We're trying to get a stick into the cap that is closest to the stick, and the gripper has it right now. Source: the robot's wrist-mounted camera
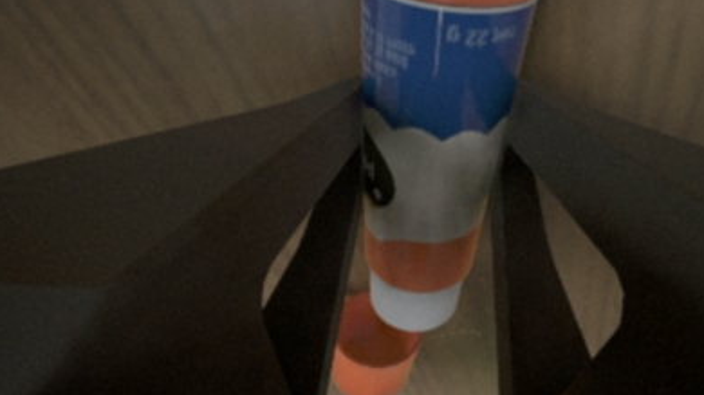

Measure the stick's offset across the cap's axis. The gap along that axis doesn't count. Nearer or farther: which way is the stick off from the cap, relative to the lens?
Farther
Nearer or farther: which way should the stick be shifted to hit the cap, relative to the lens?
Nearer
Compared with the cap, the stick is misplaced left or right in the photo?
Right
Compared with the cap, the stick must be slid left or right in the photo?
Left
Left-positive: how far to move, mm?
8.4 mm
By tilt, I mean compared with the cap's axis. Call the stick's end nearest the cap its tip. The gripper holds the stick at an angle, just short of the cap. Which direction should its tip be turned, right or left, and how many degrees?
Left, 5 degrees
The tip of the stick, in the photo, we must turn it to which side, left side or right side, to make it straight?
left
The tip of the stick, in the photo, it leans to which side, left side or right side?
right
